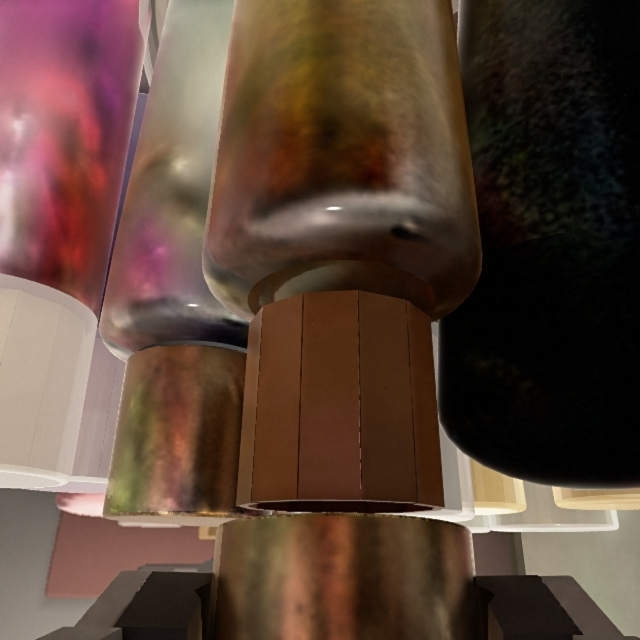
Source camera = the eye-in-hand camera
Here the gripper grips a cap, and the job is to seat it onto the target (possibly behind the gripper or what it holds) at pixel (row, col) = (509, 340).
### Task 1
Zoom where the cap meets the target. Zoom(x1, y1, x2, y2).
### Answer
zoom(120, 290, 470, 640)
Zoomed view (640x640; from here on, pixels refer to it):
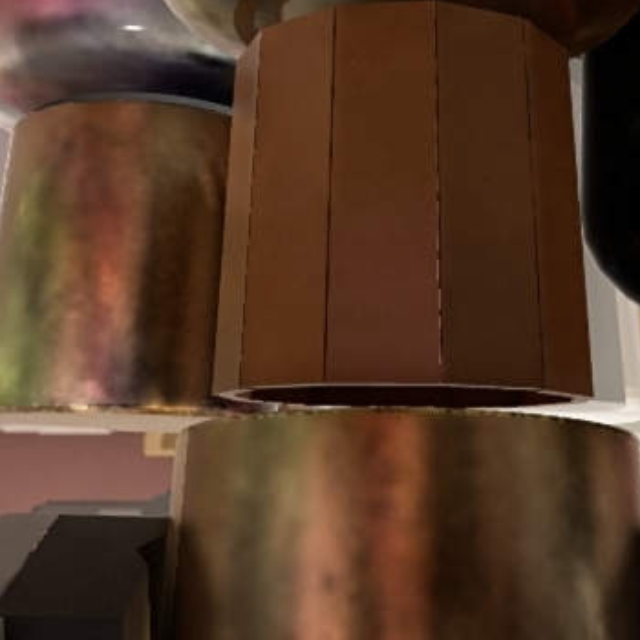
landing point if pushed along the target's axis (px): [407, 399]

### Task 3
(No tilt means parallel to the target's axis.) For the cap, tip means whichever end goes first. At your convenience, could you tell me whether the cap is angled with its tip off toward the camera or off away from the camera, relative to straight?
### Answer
Away

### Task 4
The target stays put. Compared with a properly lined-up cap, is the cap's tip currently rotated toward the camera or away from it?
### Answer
The tip is rotated 5° away from the camera.
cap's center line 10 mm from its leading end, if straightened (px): [408, 570]
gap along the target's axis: 3.5 mm

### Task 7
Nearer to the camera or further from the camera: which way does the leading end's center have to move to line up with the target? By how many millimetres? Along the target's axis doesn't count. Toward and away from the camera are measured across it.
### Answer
Unclear from this view: somewhere between 3.0 mm nearer and 8.0 mm further. I'd look again from closer, or from another side.

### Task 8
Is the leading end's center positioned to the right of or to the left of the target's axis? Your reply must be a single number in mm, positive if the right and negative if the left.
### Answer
0.3
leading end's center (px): [407, 441]
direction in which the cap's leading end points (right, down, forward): [0.02, -0.88, 0.48]
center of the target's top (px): [403, 400]

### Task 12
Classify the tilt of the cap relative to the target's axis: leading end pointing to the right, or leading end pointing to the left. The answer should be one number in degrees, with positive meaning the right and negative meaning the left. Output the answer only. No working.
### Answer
0
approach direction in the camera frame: [0.01, -0.92, 0.39]
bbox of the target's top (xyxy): [215, 385, 592, 410]
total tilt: 5°
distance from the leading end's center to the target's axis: 1.8 mm
